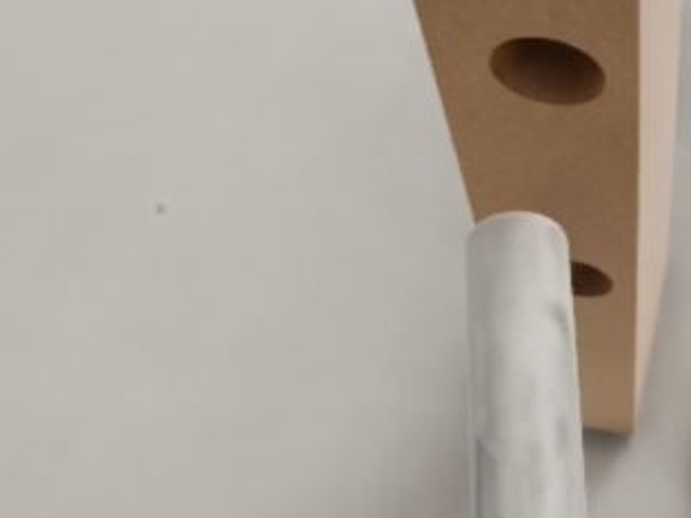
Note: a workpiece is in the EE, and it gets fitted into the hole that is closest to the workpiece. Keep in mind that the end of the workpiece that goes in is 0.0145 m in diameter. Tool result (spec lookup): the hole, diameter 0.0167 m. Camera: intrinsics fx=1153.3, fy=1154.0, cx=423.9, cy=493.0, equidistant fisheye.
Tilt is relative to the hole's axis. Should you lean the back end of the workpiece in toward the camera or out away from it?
away

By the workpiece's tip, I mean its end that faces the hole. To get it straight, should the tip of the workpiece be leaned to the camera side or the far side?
Lean it 6° to the camera side.

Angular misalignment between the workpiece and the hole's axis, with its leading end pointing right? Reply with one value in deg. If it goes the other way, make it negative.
-14

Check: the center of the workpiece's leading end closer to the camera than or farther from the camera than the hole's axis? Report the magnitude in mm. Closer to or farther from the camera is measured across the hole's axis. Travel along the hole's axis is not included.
9.1 mm farther

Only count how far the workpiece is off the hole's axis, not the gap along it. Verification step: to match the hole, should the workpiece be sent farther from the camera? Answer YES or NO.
NO

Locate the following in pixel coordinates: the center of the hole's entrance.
(547, 72)

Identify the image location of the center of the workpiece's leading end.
(514, 230)

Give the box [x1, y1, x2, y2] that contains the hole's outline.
[489, 37, 605, 105]

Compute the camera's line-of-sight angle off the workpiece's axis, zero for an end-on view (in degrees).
60

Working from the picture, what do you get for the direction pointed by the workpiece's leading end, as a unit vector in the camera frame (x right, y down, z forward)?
[-0.01, -0.95, 0.30]

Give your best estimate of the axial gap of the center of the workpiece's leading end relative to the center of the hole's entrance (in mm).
21.1

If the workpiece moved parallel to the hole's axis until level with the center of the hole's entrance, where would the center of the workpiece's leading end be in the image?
(544, 106)

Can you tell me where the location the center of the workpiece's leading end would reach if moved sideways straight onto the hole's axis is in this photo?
(515, 201)

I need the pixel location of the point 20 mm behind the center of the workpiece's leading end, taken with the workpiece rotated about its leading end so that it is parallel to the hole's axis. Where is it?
(483, 362)
